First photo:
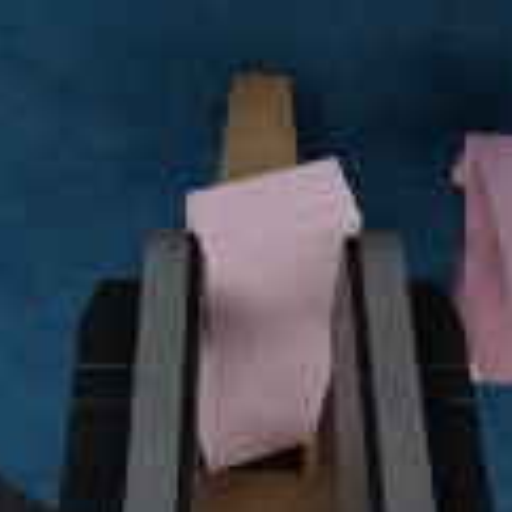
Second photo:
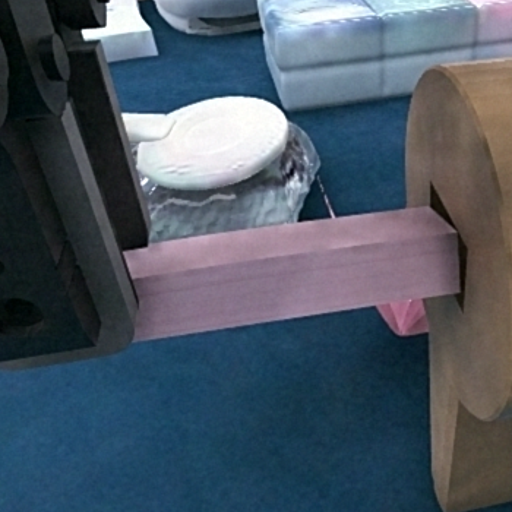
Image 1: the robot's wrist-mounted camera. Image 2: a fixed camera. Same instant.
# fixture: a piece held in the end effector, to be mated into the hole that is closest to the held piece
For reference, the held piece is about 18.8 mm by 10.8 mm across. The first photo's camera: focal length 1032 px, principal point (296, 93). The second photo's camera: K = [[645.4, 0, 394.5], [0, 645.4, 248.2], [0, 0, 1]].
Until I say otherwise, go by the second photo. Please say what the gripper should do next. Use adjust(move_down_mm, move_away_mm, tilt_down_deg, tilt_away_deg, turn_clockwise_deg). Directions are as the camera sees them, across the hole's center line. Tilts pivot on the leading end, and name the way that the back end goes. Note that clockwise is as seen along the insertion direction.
adjust(-0.2, -0.2, 1, 0, 19)
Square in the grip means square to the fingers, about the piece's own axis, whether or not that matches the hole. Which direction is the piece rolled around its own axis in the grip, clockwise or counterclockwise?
Counterclockwise
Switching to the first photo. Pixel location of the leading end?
(252, 426)
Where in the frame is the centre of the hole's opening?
(252, 429)
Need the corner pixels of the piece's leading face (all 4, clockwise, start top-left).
(192, 412), (293, 382), (313, 439), (209, 472)
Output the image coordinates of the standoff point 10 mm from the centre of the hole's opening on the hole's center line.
(254, 408)
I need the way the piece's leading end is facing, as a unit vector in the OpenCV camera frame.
[-0.07, 0.59, 0.80]
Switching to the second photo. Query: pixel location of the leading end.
(443, 246)
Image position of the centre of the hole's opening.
(446, 245)
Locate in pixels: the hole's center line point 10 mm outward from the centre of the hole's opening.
(392, 253)
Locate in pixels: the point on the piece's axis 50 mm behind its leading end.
(158, 286)
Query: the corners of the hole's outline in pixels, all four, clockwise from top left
(430, 180), (467, 248), (463, 315), (429, 241)
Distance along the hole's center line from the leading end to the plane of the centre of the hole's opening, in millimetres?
0.5 mm
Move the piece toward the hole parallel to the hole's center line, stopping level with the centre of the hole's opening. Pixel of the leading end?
(446, 246)
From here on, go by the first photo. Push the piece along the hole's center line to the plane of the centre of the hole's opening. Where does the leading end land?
(252, 427)
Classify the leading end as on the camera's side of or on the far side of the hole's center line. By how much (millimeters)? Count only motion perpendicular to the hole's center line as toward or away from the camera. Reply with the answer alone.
Far side, 0.3 mm
